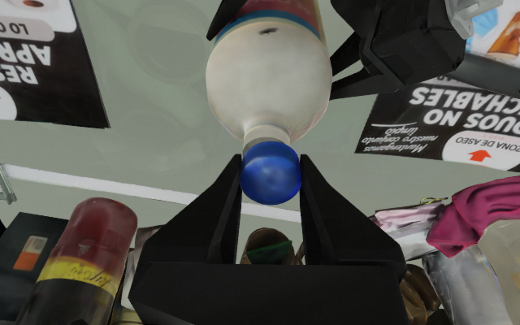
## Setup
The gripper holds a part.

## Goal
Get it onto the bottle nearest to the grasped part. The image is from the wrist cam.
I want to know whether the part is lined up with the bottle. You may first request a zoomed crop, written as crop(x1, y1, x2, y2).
crop(230, 110, 330, 210)
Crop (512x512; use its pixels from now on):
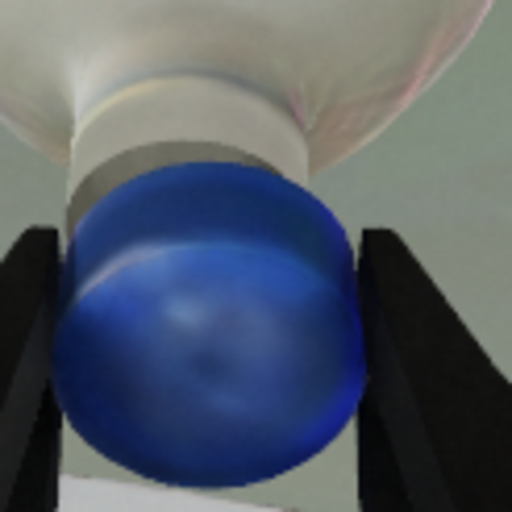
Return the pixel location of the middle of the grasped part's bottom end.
(208, 282)
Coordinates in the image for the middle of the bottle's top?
(186, 230)
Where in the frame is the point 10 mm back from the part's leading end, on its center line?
(208, 351)
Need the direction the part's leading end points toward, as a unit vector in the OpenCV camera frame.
[0.03, -0.62, 0.78]
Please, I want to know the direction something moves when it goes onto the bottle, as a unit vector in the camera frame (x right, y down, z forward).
[0.03, -0.72, 0.69]
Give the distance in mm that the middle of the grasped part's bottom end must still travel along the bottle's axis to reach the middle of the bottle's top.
7.1 mm
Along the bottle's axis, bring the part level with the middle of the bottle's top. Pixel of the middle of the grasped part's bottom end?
(209, 230)
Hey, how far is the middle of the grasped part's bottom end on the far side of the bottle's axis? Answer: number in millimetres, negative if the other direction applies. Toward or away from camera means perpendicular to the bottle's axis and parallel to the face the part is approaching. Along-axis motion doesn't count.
-0.2
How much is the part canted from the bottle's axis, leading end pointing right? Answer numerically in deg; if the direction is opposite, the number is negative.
0
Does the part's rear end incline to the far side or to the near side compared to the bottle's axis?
near side
